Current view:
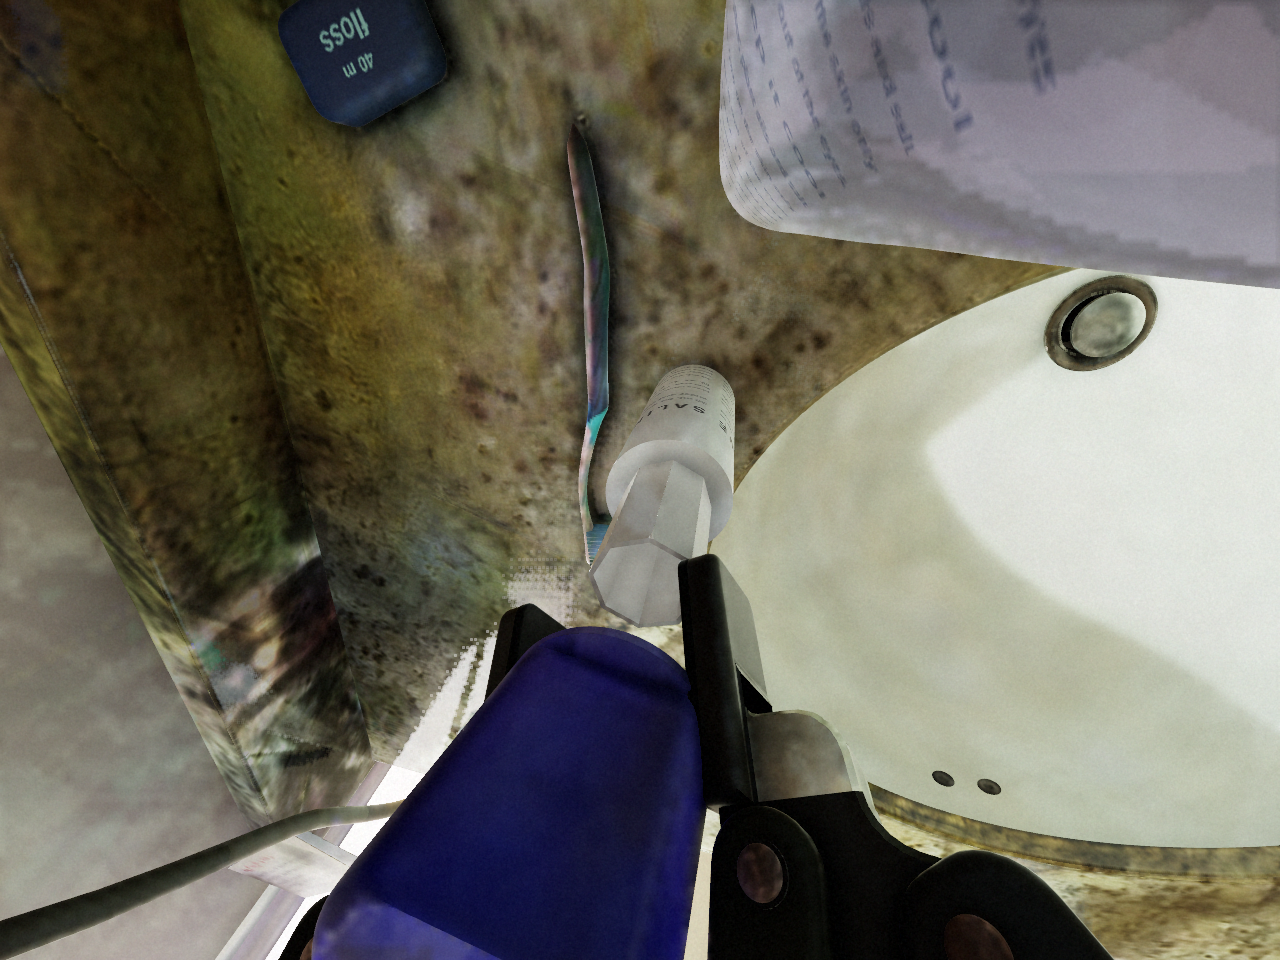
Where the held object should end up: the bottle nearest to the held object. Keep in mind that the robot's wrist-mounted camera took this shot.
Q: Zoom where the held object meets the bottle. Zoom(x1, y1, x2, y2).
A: zoom(310, 270, 1000, 960)
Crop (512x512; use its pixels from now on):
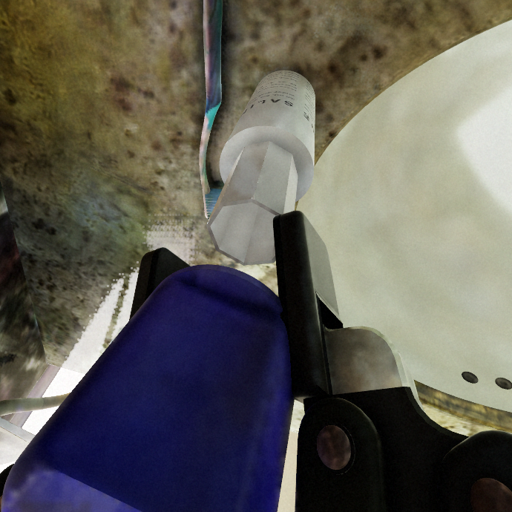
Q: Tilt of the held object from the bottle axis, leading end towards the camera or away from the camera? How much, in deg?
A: Away, 13 degrees
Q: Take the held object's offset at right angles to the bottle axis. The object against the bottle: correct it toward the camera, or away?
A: toward the camera
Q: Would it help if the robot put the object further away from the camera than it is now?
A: No
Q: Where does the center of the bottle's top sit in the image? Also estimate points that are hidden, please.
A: [247, 234]
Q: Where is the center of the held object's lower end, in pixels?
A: [219, 337]
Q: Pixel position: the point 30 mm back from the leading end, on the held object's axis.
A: [150, 491]
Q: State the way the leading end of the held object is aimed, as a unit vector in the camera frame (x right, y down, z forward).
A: [0.24, -0.21, 0.95]
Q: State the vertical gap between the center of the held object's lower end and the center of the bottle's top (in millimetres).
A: 27 mm
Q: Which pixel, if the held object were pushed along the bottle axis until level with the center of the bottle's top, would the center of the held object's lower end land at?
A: [243, 251]
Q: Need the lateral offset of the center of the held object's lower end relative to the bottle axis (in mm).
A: 7 mm
